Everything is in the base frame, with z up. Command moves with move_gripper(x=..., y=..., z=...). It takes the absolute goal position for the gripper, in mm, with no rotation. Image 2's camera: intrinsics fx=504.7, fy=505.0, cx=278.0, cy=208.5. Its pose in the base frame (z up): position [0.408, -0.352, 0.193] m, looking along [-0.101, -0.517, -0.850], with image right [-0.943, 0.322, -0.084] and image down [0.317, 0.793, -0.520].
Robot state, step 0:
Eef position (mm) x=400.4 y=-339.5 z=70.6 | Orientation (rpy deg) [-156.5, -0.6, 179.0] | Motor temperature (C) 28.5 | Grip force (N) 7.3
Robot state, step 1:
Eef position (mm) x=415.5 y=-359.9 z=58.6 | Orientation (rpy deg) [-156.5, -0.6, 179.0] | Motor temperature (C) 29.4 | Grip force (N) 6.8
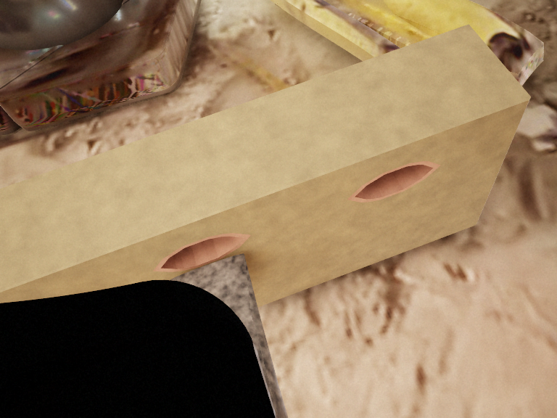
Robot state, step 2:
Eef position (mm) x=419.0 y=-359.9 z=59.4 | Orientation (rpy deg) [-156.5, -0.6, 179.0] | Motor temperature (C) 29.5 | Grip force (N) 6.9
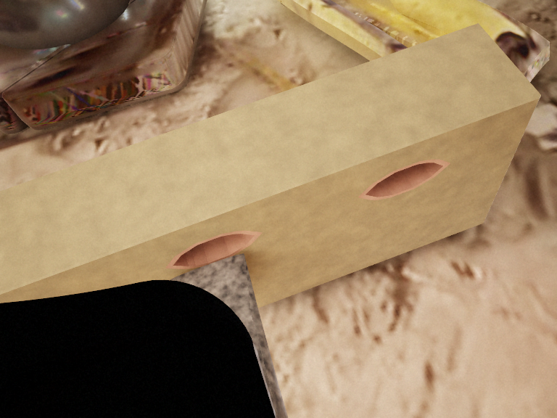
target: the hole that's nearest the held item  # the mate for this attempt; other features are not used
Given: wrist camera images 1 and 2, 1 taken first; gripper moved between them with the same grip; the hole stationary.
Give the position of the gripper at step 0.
x=400.4 y=-339.5 z=70.6
